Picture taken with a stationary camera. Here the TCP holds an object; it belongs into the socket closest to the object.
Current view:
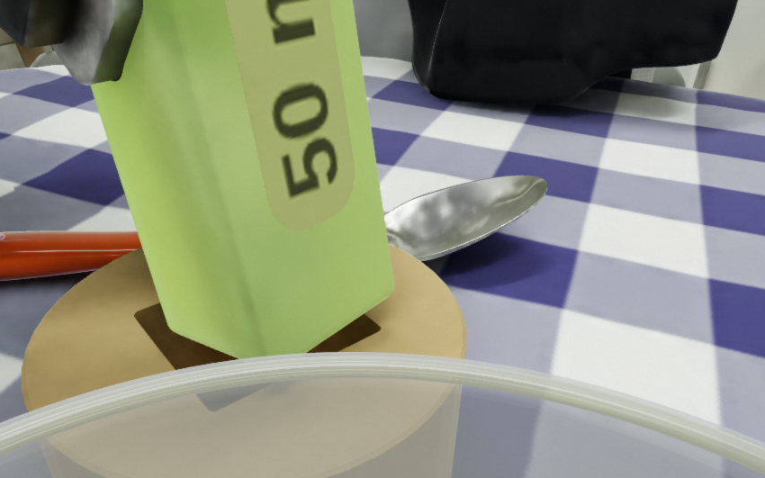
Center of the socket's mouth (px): [257, 320]
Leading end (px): [286, 317]
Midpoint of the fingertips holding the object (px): [230, 25]
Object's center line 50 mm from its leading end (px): [224, 44]
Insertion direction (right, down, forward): [-0.04, 0.84, 0.55]
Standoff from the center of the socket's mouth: 3.3 mm
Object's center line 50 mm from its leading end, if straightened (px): [267, 49]
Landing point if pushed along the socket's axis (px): [287, 331]
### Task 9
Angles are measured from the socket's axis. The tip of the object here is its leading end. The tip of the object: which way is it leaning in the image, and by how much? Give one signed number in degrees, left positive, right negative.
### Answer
-7°
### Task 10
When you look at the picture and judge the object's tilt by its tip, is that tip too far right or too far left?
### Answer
The tip is too far right.
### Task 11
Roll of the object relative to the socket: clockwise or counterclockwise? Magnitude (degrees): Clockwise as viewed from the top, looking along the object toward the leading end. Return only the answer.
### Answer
Counterclockwise, 11°
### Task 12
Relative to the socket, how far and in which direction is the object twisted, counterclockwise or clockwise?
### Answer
It's twisted 11° counterclockwise.
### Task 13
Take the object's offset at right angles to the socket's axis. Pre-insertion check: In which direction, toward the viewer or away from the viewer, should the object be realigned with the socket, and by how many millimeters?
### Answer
Away from the viewer, 4.6 mm
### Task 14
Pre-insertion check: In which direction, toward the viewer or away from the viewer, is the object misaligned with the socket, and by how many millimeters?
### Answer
Toward the viewer, 4.6 mm
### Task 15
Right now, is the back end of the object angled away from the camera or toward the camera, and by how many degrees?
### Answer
Away from the camera, 9 degrees
